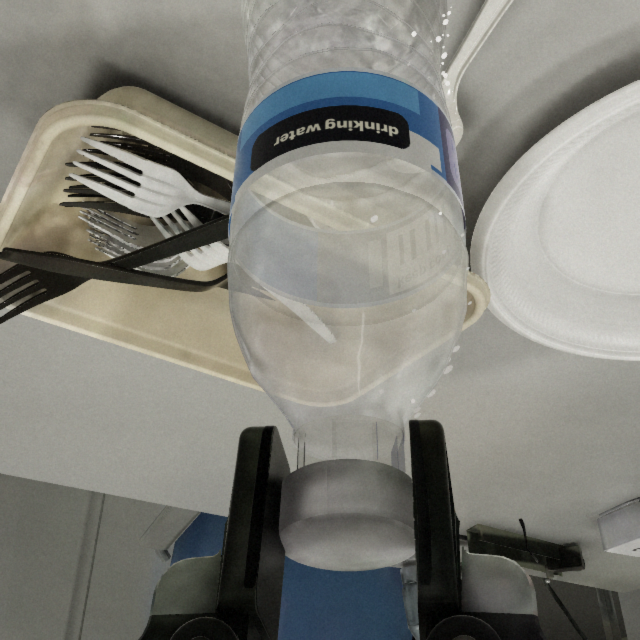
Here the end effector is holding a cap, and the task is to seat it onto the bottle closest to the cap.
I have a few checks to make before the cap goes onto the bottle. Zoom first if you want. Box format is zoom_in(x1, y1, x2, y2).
zoom_in(220, 430, 430, 640)
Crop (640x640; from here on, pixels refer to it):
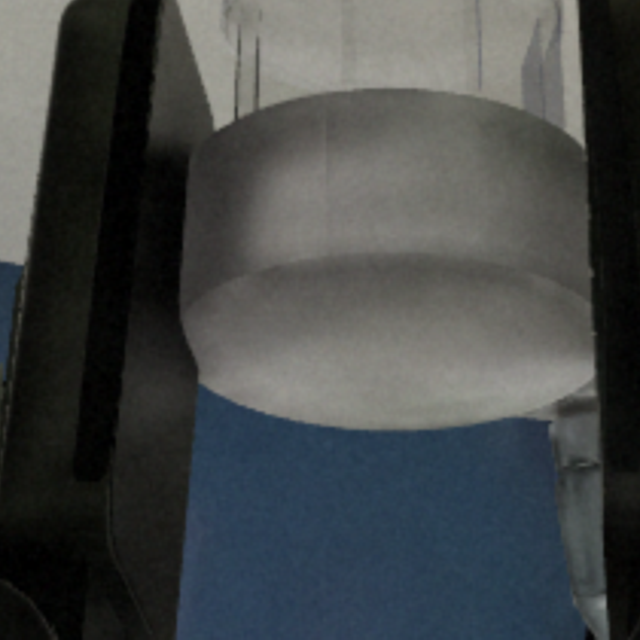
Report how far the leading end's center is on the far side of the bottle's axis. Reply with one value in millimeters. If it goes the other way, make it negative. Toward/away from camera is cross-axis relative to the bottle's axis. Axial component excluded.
-0.2
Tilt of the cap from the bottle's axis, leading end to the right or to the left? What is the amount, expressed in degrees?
0 deg
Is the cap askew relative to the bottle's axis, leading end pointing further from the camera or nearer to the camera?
Further
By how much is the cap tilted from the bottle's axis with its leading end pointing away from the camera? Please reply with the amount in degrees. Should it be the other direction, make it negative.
6
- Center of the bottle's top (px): (393, 146)
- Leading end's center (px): (390, 186)
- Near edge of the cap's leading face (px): (388, 80)
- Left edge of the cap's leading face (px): (178, 186)
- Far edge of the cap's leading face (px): (391, 277)
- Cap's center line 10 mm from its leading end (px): (391, 324)
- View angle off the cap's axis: 63 deg
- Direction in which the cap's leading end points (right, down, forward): [0.02, -0.77, 0.64]
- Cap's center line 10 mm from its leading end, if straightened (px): (391, 329)
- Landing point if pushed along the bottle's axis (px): (389, 144)
